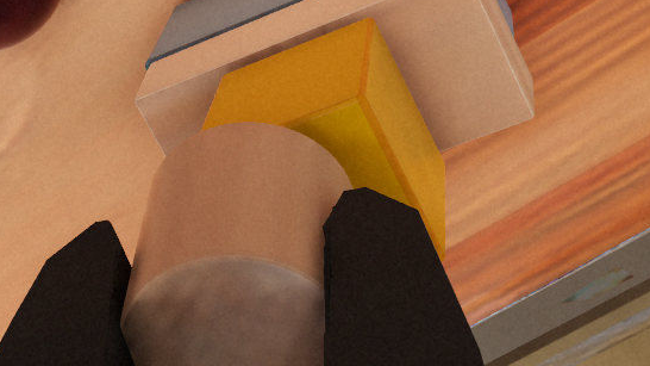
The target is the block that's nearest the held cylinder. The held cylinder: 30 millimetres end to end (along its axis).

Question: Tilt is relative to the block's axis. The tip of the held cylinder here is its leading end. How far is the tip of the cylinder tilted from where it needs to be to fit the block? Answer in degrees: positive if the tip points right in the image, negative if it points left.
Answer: -5°
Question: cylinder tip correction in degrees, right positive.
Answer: 5
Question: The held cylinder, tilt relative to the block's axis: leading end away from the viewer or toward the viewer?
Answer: toward
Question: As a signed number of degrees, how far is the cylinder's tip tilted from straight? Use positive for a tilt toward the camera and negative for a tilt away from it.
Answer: +3°
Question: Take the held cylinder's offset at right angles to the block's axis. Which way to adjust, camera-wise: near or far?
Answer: Far.
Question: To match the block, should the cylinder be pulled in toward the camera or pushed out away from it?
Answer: Pushed out
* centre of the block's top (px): (316, 212)
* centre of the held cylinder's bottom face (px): (252, 209)
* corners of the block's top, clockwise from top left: (184, 161), (363, 93), (448, 262), (273, 322)
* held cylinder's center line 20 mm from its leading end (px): (243, 301)
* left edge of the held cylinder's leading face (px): (148, 191)
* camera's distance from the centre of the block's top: 19.6 cm
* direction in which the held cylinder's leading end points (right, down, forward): [0.05, -0.46, 0.89]
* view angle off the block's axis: 31 degrees
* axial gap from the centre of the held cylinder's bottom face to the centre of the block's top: 7 mm
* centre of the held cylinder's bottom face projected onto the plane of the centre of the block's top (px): (258, 184)
